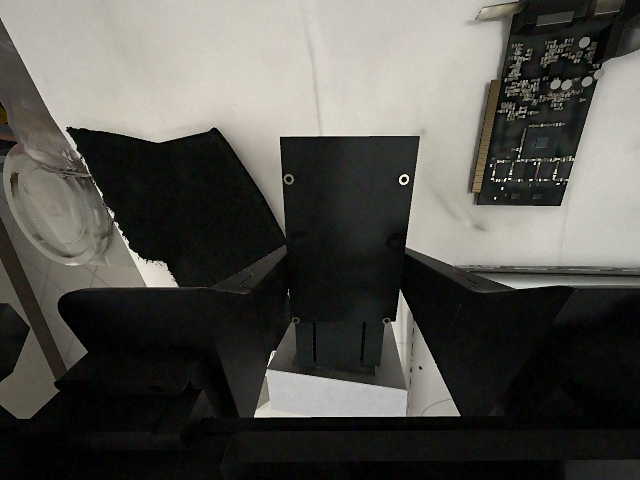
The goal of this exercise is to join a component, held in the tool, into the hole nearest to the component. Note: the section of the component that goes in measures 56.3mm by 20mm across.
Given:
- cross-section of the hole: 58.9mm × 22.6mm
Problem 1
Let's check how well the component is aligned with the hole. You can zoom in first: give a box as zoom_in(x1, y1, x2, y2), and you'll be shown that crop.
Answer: zoom_in(100, 30, 490, 420)
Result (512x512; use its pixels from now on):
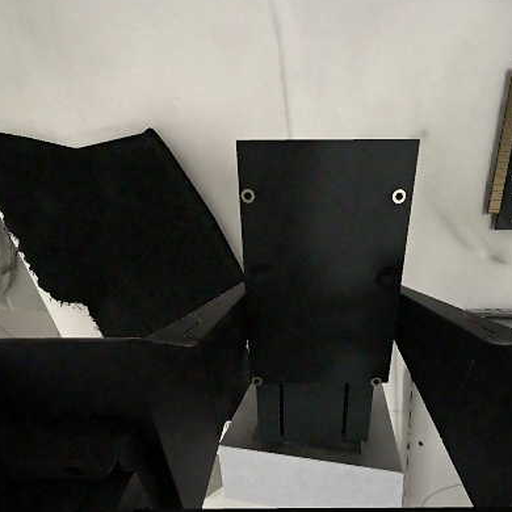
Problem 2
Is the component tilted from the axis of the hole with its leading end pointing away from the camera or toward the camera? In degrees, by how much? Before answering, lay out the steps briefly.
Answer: If it were straight, the component would be seen about 46° from end-on
It's seen about 43° from end-on
Its rear end leans 46 - 43 = 3° toward the camera, so its leading end points away from the camera
So: away, 3°
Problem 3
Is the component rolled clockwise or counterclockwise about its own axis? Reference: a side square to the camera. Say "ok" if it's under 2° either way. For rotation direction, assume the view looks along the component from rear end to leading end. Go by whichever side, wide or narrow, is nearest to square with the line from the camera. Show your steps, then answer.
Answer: Across its leading end, its midline runs from (260, 425) to (362, 424)
Square to the camera, that would run from (261, 420) to (363, 429)
So it's rolled about 7° counterclockwise
So: counterclockwise
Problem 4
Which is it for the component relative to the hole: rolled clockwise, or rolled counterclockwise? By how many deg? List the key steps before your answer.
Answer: Across its leading end, its midline runs from (260, 425) to (362, 424)
Matched to the hole, that would run from (262, 417) to (364, 433)
So it's rolled about 12° counterclockwise
So: counterclockwise, 12°
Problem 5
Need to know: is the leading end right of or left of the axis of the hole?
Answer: right
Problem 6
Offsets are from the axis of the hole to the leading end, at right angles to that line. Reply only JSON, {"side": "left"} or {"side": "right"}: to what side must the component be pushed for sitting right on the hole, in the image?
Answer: {"side": "left"}
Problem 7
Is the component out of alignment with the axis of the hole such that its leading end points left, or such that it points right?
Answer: left
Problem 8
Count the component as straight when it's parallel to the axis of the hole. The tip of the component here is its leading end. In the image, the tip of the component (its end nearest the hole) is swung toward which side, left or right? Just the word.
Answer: left
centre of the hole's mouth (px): (308, 428)
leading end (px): (311, 425)
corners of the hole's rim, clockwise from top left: (263, 408), (361, 419), (364, 454), (251, 438)
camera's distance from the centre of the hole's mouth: 16.7 cm
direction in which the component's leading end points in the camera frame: [0.01, 0.95, 0.30]
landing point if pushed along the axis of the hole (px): (311, 428)
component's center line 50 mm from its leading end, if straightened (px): (309, 343)
